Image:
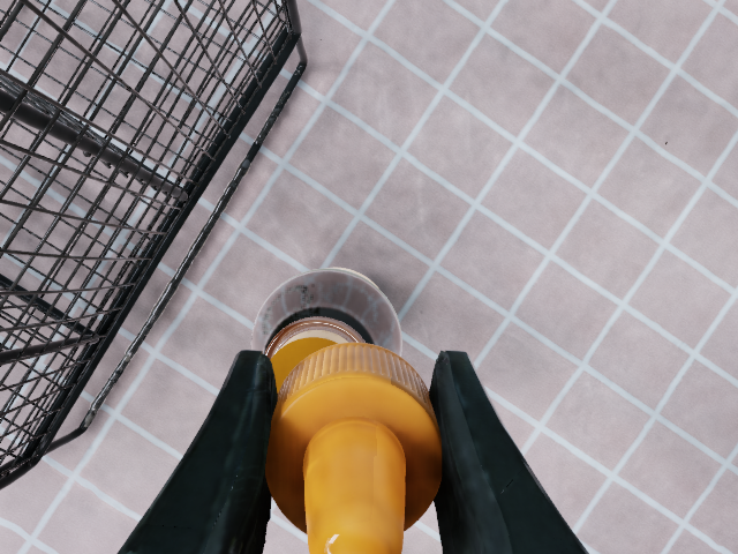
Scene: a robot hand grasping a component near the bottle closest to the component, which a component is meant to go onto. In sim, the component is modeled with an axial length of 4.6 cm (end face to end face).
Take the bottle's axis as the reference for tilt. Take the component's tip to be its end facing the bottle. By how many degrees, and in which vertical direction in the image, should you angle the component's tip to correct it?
4° down

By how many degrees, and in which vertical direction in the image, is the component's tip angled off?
4° up

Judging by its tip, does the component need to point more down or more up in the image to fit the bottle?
down

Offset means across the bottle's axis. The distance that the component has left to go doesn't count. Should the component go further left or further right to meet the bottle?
left
